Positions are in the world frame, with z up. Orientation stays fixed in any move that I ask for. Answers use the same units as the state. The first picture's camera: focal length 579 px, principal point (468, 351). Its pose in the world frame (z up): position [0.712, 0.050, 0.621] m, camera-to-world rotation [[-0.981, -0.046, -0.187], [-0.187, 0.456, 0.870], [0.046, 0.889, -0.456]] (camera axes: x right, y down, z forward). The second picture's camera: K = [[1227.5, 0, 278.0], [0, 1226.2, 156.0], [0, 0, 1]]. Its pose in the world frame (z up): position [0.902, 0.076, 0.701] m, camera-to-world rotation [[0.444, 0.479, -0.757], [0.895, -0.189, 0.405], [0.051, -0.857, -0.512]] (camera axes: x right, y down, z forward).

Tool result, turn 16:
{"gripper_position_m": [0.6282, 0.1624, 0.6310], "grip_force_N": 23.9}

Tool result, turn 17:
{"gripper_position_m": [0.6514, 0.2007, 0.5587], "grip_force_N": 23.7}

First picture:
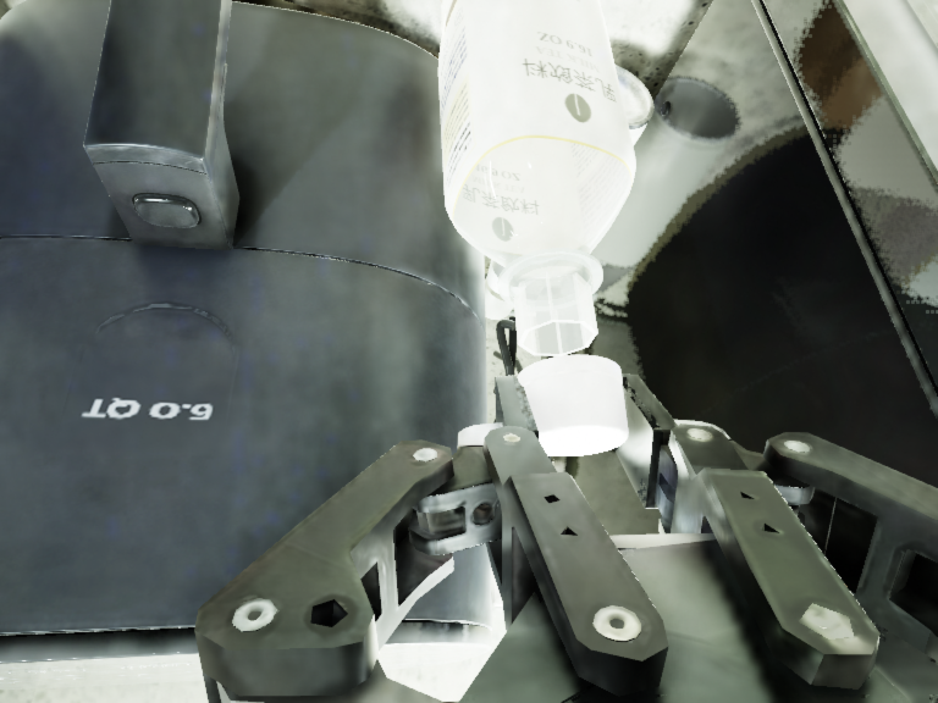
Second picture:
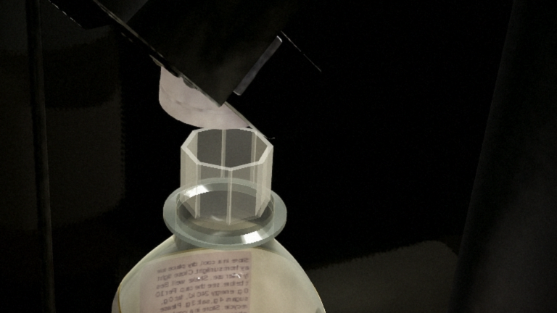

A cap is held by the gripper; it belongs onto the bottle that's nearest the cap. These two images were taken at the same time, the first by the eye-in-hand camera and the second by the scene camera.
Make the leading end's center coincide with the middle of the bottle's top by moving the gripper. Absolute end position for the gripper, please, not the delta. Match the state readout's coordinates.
[0.6519, 0.2039, 0.5451]
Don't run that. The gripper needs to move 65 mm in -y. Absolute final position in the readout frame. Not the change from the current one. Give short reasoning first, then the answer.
Now at [0.6514, 0.2007, 0.5587]
Move by [0.0000, -0.0650, 0.0000]
x: 0.6514 + 0.0000 = 0.6514
y: 0.2007 - 0.0650 = 0.1357
z: 0.5587 + 0.0000 = 0.5587
So: [0.6514, 0.1357, 0.5587]
